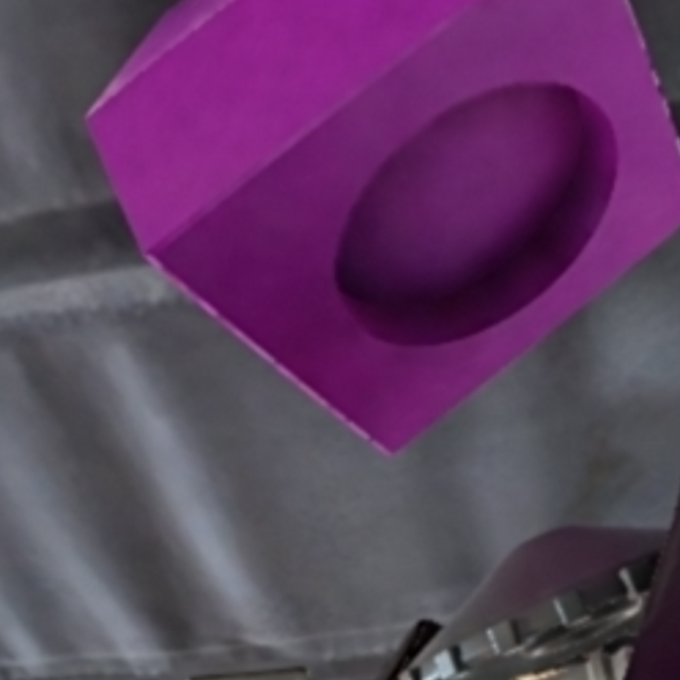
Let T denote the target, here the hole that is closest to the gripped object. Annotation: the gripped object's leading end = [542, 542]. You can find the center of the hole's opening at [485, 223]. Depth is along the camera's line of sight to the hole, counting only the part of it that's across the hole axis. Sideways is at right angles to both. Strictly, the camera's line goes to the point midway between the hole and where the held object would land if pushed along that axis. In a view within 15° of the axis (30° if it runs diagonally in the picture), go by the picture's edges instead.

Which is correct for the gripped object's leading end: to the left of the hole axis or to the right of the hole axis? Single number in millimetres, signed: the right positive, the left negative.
-20
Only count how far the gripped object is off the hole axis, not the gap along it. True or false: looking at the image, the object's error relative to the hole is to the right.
False
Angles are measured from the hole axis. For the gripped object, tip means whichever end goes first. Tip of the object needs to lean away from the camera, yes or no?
Yes
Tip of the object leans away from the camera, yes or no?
No
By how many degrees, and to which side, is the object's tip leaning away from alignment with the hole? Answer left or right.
13 degrees, right
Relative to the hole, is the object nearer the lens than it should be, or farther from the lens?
Farther
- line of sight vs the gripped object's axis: 79 degrees
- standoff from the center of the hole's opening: 31 mm
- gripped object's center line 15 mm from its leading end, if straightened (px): [605, 625]
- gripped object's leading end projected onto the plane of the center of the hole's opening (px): [432, 390]
